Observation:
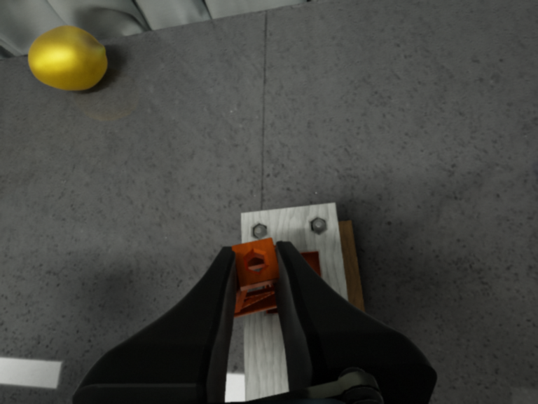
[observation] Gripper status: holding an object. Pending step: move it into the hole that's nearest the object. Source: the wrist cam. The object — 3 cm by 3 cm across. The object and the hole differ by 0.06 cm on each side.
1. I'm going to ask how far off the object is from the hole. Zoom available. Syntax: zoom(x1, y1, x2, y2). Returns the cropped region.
zoom(200, 174, 430, 404)
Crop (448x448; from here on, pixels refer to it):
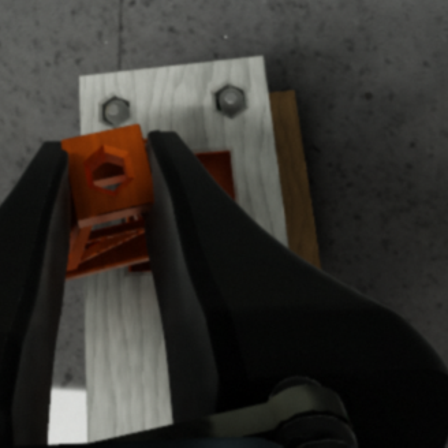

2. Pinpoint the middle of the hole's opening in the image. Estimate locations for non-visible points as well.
[179, 210]

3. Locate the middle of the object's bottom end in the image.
[107, 210]

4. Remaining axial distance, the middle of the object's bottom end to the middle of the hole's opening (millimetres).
Unclear when looking along the axis: roughly 4 to 21 mm. A side view would settle it.

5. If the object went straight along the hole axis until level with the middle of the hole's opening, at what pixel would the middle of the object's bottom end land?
[115, 211]

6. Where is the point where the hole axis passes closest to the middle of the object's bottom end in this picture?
[175, 208]

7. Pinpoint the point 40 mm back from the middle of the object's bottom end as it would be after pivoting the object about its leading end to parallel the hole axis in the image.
[59, 201]

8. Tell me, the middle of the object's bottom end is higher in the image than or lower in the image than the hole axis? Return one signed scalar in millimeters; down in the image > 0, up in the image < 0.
+0.2

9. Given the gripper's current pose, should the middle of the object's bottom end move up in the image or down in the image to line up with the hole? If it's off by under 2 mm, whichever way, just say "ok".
ok

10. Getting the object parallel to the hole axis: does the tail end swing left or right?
left

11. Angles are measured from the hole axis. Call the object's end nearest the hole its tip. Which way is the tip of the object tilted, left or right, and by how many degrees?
Left, 14 degrees

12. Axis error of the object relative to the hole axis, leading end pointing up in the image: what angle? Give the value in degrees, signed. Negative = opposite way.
-9

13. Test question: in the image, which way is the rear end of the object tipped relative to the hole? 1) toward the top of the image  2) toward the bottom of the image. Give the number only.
1

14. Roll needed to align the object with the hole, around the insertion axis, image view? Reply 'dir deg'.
cw 11

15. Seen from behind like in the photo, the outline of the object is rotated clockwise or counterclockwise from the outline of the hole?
counterclockwise

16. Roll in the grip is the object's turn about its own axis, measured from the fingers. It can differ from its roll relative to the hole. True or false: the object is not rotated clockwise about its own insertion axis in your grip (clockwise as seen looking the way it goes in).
True

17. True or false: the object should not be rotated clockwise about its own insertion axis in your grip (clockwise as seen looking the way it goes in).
False
